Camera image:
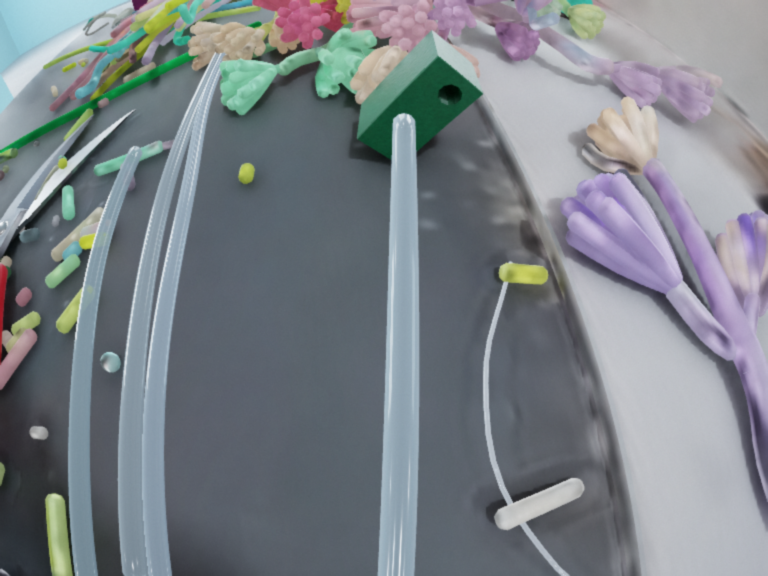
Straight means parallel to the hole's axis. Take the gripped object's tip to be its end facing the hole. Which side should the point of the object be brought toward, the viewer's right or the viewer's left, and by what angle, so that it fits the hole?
The viewer's left, 2°
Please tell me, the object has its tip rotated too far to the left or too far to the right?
Too far to the right.
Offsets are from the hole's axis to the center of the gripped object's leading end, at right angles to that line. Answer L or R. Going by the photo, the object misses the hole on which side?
L
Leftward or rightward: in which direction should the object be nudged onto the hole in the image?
Rightward
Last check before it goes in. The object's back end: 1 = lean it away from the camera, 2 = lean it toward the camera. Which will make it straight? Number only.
2
